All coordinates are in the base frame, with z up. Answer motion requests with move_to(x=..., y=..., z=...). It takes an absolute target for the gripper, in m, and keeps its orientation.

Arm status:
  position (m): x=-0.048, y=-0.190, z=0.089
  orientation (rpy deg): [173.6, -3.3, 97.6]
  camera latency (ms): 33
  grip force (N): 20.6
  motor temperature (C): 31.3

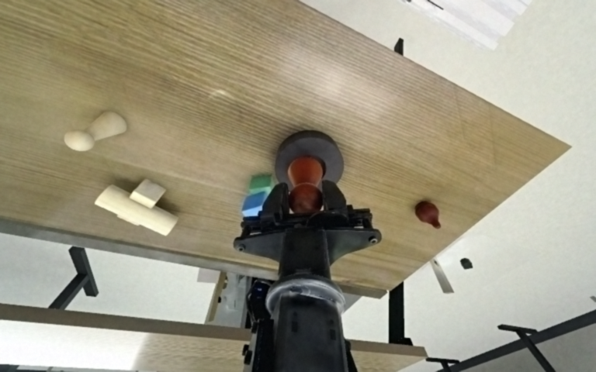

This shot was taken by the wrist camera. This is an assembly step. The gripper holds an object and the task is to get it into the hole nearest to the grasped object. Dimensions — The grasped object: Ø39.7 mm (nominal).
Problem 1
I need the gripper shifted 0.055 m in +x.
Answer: move_to(x=0.007, y=-0.190, z=0.089)
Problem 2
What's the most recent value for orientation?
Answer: [173.6, -3.3, 97.6]
